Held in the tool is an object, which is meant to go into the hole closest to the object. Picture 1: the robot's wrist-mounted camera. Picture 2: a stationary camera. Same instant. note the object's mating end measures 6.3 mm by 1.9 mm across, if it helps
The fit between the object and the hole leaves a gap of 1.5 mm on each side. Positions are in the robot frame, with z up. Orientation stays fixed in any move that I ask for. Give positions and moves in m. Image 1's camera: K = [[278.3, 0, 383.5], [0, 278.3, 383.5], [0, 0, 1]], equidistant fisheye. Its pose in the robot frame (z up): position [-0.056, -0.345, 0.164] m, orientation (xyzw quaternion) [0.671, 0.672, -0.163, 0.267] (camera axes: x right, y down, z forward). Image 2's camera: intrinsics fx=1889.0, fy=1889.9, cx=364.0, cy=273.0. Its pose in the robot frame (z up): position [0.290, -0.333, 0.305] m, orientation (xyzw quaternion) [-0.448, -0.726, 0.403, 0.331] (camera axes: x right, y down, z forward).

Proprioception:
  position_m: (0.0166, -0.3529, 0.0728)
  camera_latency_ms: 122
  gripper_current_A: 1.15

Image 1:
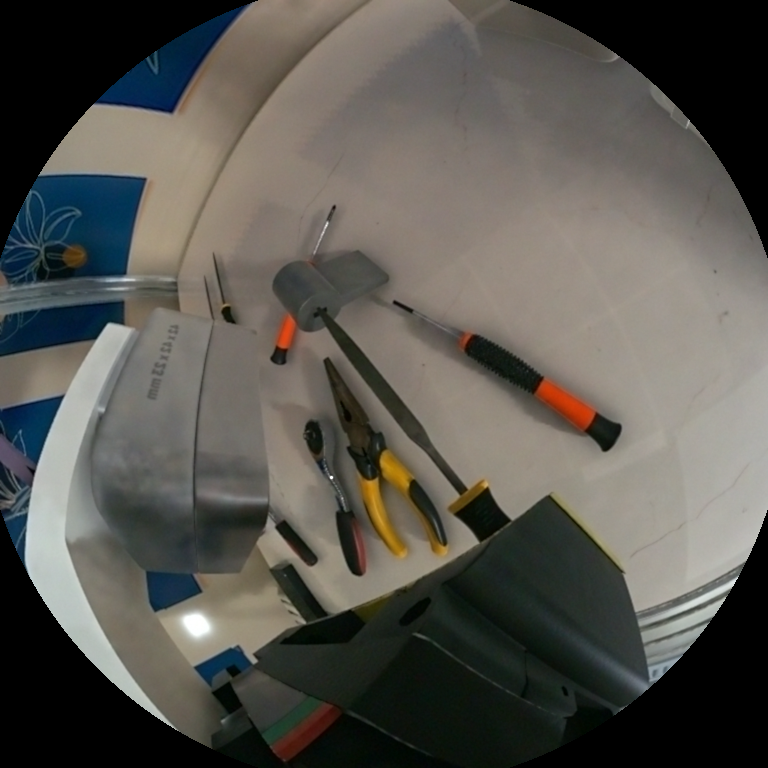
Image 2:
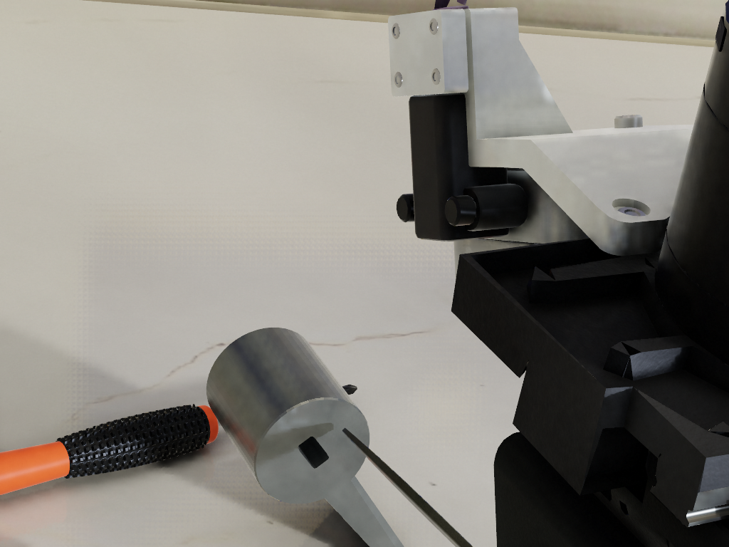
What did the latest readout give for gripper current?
1.15 A
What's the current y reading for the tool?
-0.3529
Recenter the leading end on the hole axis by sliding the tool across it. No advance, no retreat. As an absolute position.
(0.0207, -0.3569, 0.0649)
